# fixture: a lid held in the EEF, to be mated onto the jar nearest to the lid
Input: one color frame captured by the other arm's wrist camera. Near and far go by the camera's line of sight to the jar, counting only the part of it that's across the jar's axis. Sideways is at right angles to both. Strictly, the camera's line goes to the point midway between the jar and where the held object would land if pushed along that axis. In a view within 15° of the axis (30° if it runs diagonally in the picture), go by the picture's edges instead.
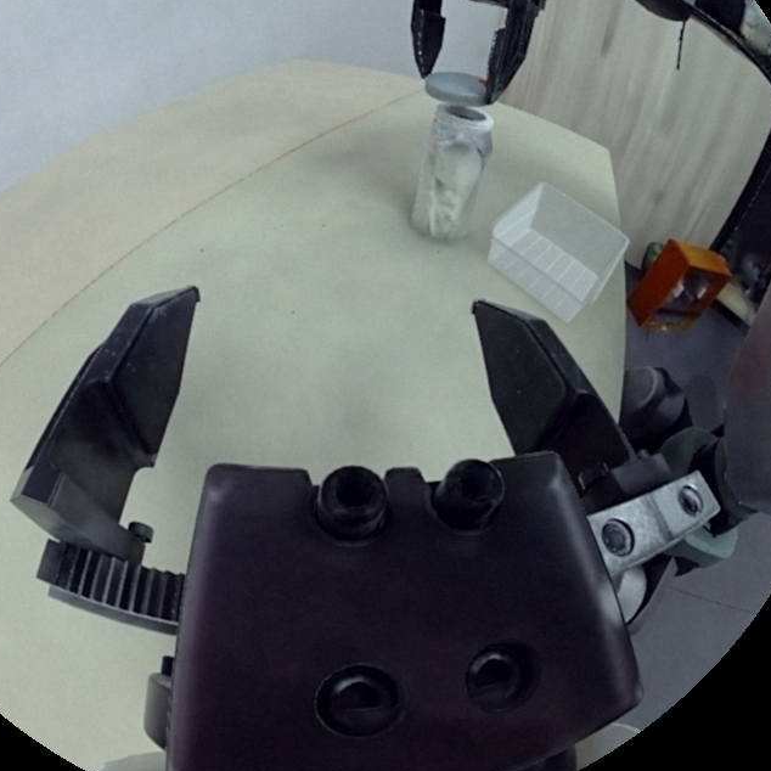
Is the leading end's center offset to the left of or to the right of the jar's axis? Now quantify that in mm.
6.1 mm left
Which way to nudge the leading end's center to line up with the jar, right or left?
right
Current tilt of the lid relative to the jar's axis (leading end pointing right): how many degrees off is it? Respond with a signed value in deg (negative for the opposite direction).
4
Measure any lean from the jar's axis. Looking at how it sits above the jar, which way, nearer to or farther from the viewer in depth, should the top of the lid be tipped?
Away from the viewer
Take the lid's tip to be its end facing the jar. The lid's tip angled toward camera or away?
away
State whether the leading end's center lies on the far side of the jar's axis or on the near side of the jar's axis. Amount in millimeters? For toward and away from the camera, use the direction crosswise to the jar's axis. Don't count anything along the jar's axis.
Hard to tell from this view: somewhere between 16.0 mm to the near side and 1.0 mm to the near side. A closer look or another angle would help.
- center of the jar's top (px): (465, 112)
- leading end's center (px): (460, 93)
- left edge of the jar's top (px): (436, 105)
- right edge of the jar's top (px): (493, 119)
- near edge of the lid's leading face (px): (457, 105)
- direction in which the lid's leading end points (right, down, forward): [0.10, 0.57, 0.82]
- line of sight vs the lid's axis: 70°
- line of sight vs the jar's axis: 74°
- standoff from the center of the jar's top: 16.2 mm
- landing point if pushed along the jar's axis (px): (456, 113)
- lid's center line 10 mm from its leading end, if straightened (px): (462, 80)
